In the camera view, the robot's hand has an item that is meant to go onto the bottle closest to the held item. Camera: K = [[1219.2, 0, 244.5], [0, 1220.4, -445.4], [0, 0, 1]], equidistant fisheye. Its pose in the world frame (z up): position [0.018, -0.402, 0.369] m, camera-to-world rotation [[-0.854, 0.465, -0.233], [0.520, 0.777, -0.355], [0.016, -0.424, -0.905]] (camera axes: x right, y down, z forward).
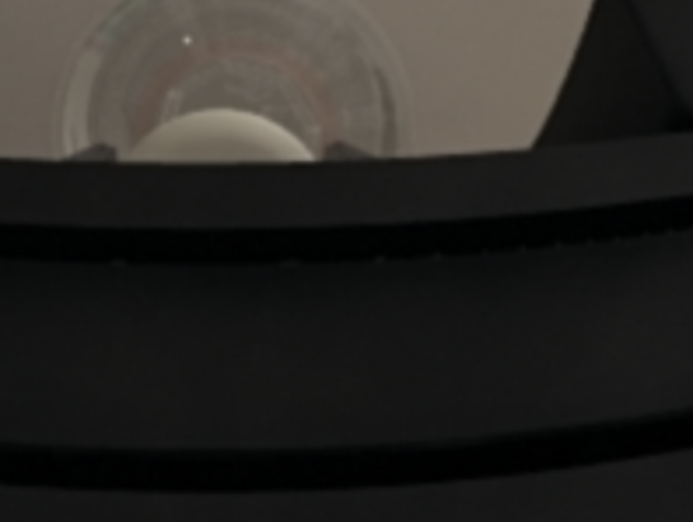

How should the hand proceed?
Shift the item 2.3 mm to the right and 9.7 mm toward the top of the picture. Then slide it straight on.
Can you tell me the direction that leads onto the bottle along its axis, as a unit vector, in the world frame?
[0.00, 0.00, -1.00]
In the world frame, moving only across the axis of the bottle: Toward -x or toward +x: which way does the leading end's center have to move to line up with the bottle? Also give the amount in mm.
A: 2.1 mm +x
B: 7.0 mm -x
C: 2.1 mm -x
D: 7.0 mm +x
B
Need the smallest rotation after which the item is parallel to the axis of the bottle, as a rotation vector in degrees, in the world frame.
[-1, 1, 0]
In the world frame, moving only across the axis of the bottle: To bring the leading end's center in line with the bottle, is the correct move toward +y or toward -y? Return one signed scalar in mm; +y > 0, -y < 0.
-7.1
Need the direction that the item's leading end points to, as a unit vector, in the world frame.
[0.01, 0.01, -1.00]
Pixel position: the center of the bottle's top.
(236, 140)
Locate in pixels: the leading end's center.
(220, 213)
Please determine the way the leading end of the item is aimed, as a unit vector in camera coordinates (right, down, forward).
[-0.02, 0.44, 0.90]
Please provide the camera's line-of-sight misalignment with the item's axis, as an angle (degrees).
5.0 deg
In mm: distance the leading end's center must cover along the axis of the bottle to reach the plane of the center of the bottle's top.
Unclear when looking along the axis: roughly 6 to 25 mm. A side view would settle it.
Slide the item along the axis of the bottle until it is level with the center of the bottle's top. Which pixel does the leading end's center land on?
(220, 207)
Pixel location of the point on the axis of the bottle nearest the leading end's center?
(237, 143)
